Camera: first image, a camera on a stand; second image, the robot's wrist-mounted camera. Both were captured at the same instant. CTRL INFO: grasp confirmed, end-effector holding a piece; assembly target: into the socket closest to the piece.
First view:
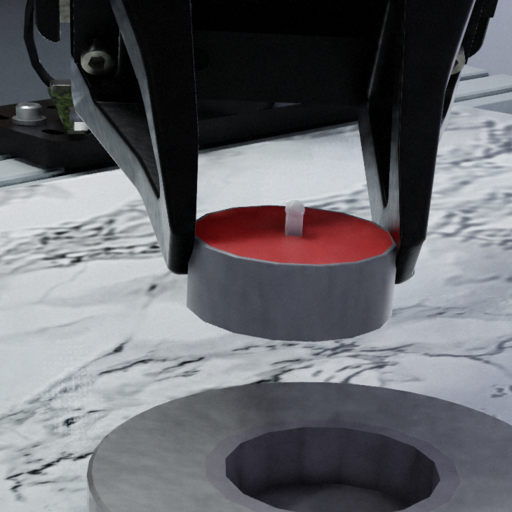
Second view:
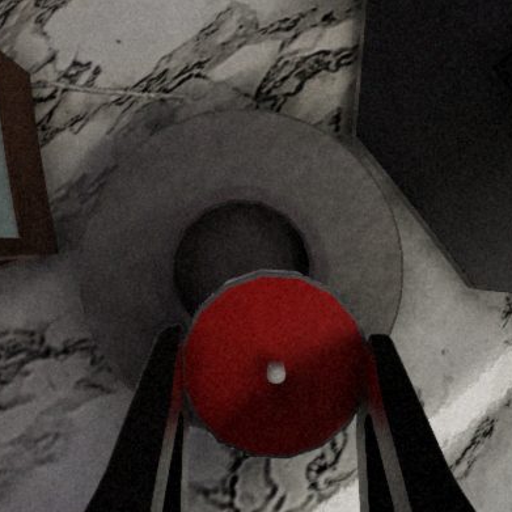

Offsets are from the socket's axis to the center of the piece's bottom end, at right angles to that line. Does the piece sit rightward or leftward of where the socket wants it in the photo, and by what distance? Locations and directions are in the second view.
Rightward, 7.1 mm

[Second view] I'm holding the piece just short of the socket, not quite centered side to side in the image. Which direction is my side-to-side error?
Rightward.

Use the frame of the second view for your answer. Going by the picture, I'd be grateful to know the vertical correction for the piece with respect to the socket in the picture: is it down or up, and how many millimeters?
Up, 16.9 mm
